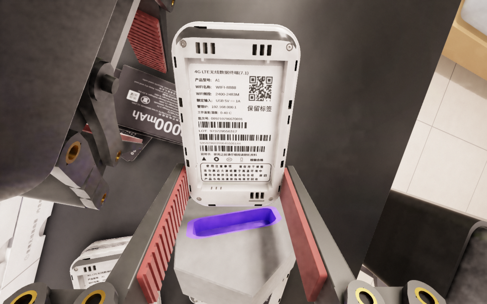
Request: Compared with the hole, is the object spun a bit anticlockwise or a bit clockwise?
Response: clockwise
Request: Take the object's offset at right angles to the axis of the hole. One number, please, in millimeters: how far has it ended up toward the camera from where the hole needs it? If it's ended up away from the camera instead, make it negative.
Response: -3 mm
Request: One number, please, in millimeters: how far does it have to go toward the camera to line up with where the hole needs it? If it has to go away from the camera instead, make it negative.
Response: +3 mm
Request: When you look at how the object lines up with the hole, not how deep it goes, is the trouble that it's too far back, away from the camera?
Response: Yes
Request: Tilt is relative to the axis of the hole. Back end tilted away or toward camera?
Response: away
